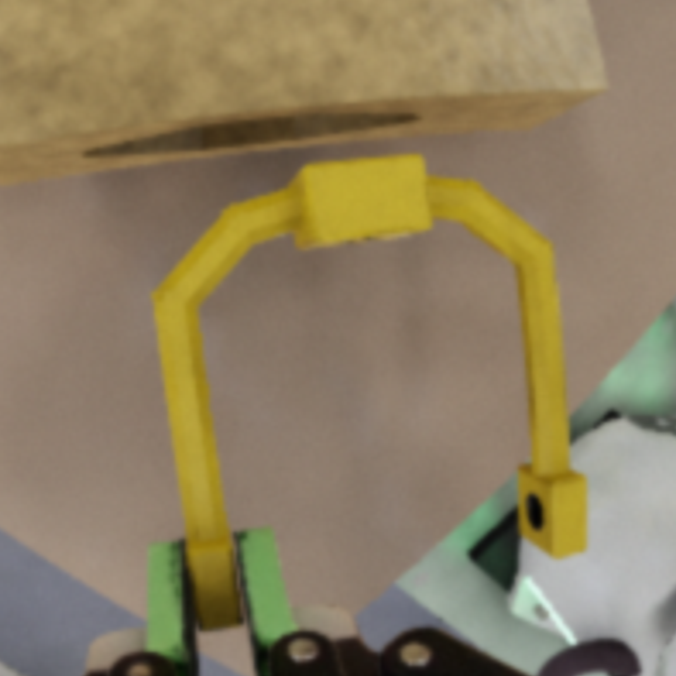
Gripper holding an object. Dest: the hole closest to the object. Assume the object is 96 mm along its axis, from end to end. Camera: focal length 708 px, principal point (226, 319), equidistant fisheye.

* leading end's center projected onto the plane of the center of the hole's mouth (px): (341, 107)
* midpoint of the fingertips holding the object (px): (213, 574)

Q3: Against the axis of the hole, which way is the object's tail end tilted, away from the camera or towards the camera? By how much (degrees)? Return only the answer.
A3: 1° away
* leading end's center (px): (351, 168)

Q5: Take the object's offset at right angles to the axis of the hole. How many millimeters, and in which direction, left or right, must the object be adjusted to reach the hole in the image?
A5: 20.5 mm, left

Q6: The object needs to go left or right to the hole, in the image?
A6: Left
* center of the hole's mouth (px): (255, 132)

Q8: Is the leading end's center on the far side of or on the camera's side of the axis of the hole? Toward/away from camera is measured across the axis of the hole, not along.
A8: camera's side

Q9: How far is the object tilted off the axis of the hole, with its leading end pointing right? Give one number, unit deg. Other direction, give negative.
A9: 0

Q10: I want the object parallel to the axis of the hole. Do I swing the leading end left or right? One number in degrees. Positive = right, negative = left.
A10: 0
